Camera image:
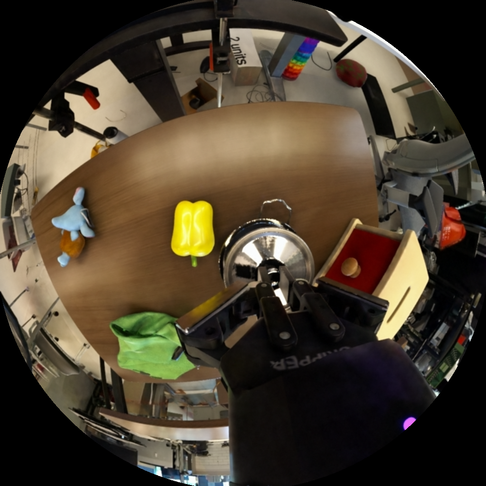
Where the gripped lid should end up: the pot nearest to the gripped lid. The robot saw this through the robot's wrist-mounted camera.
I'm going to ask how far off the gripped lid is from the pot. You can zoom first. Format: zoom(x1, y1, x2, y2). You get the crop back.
zoom(160, 180, 340, 360)
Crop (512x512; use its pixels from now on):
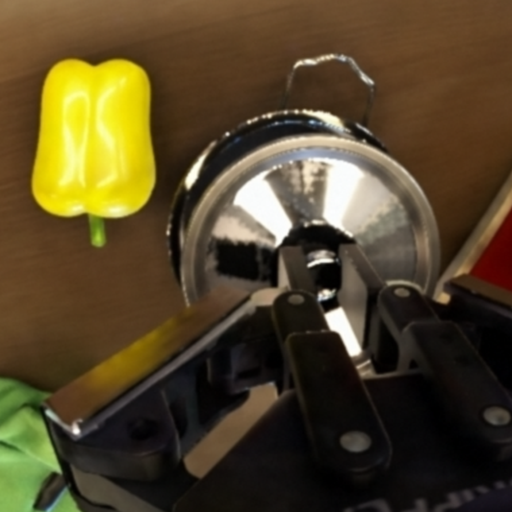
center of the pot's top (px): [296, 237]
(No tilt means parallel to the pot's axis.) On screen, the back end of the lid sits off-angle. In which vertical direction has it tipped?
Up
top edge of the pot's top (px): [300, 108]
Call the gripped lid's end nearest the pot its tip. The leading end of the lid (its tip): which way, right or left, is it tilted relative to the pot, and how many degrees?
Right, 7°
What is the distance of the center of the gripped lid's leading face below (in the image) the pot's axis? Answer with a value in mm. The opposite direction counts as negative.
6.4
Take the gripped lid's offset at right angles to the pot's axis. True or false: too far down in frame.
True
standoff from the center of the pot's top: 14.9 mm
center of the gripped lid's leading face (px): [315, 267]
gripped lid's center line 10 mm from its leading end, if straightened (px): [323, 279]
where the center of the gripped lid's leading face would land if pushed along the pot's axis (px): [304, 251]
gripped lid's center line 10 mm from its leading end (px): [320, 274]
